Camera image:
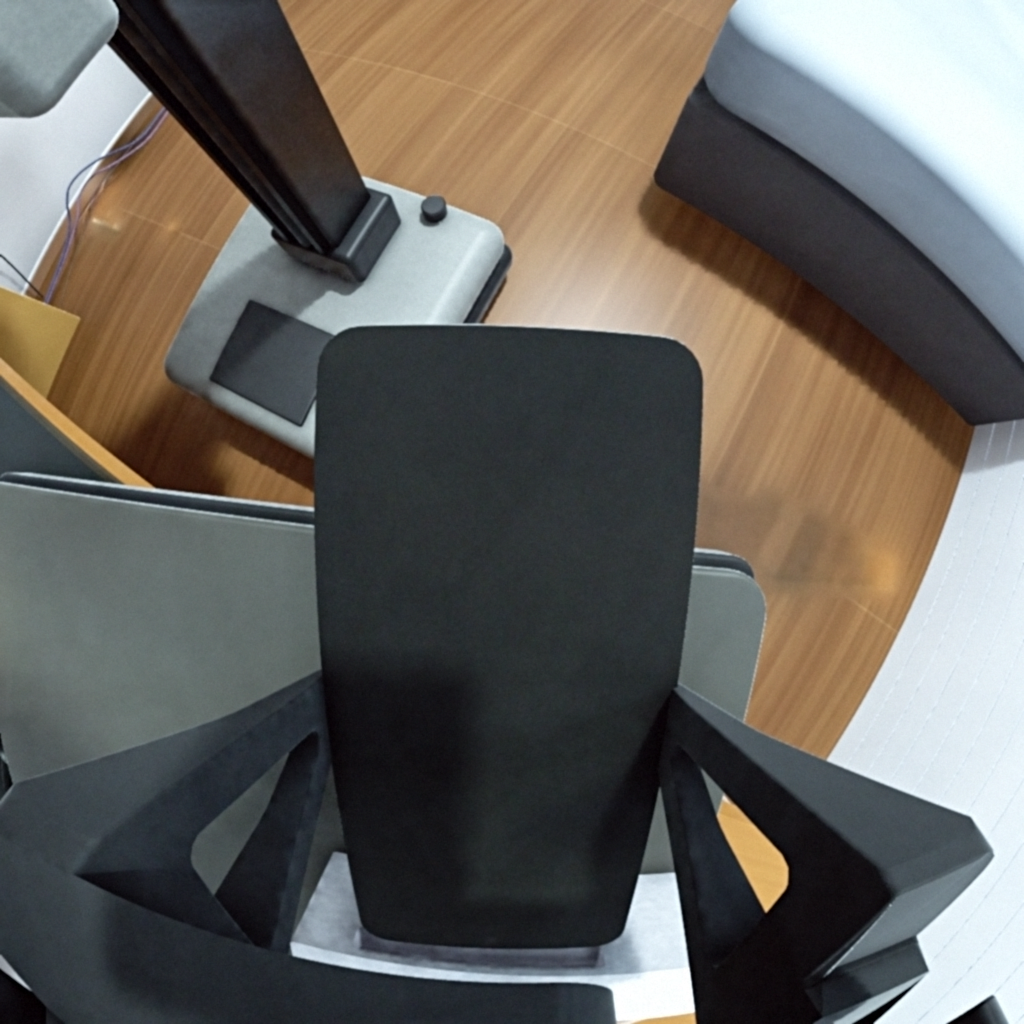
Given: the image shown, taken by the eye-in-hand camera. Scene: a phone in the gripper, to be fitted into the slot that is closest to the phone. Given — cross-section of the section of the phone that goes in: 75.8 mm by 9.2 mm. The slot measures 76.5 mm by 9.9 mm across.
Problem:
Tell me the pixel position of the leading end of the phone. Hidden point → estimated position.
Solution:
(491, 939)

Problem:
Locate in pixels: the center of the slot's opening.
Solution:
(479, 954)

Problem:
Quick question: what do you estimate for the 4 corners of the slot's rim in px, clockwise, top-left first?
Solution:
(358, 926), (601, 945), (606, 967), (351, 947)

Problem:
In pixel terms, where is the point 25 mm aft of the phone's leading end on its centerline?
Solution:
(493, 888)

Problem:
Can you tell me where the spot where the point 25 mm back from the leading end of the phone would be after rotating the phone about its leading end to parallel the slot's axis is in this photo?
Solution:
(498, 883)

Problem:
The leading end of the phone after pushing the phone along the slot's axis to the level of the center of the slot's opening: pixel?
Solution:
(489, 954)

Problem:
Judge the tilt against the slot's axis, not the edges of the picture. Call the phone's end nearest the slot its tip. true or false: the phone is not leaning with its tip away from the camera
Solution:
false

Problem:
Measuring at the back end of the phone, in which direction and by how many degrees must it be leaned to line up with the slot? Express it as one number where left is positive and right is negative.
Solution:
-3.0°

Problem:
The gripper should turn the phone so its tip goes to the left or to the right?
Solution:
So the tip goes to the left.
